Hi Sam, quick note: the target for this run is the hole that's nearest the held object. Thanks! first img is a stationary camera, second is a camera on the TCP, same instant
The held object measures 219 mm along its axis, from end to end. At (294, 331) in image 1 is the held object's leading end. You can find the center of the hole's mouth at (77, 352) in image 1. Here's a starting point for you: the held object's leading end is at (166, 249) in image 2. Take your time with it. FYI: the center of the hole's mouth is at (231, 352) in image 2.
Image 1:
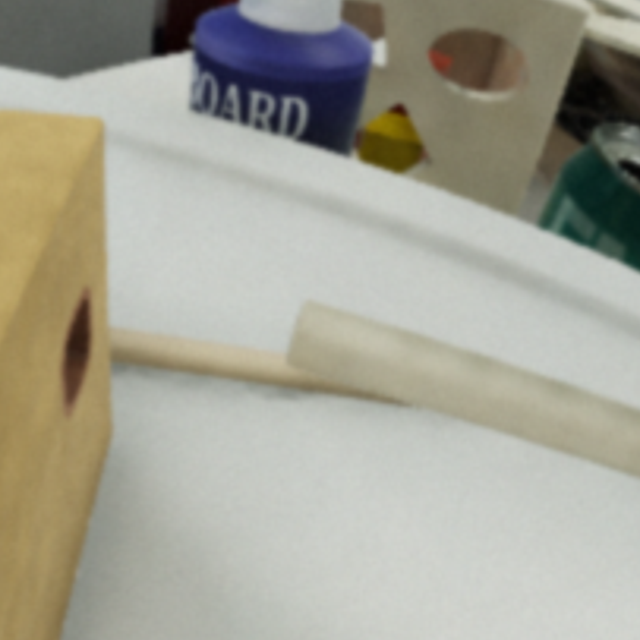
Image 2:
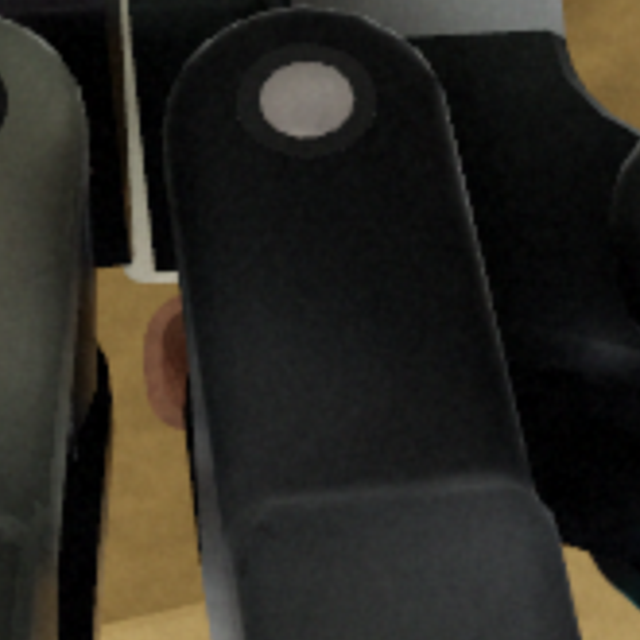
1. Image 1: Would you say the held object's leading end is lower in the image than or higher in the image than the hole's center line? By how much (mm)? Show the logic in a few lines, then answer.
Leading end at (294, 331), hole at (77, 352)
Gap along the axis ≈ 22.3 mm
Pushed straight in, it lands at (74, 298)
Its miss has a component of 52.2 px up in the image
Scale that way ≈ 9.57 px/mm
Offset = 52.2 / 9.57 = 5.5 mm
Answer: 5.5 mm higher
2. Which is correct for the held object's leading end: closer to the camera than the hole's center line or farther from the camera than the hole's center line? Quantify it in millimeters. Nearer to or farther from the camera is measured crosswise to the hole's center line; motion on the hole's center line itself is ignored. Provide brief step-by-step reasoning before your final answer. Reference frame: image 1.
Image 1: leading end at (294, 331), hole at (77, 352)
Image 2: leading end at (166, 249), hole at (231, 352)
Let g be the gap along the axis, d the offset away from image 1's camera, and s the offset downward in image 1
s ≈ -5.5 mm
In image 1 it looks 20.6 mm out along the axis: 0.98 g + 0.21 d + 0.01 s = 20.6
In image 2 it looks -1.6 mm across the axis (right is positive): -0.55 d + 0.84 s = -1.6
Solving: g = 22.3 mm, d = -5.5 mm
Answer: 5.5 mm closer
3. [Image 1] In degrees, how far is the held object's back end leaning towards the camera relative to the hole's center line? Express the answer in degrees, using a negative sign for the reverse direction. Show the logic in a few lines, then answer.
If it were straight, the held object would be seen about 94° from end-on
It's seen about 86° from end-on
Its back end leans 94 - 86 = 8° closer to the camera, so its leading end points farther from the camera
Answer: 8
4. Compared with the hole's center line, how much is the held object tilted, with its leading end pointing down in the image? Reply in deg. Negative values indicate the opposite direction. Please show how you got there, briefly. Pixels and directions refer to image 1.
Leading end at (294, 331)
30 mm back along its center line: (574, 421)
If it were straight, that would be at (568, 379)
The difference has a component of 40.6 px down in the image
At about 9.69 px/mm, that's 40.6 / 9.69 = 4.2 mm
Its back end leans asin(4.2 / 30) = 8° that way, so its leading end points up in the image
Answer: -8
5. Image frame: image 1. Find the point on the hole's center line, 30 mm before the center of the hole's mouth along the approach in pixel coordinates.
(353, 394)
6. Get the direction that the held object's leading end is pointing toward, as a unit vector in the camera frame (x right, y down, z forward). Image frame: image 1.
[-0.94, -0.30, 0.16]
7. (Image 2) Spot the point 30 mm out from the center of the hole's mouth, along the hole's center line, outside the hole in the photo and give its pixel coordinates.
(129, 87)
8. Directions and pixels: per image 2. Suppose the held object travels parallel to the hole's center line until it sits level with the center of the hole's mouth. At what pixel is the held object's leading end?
(240, 439)
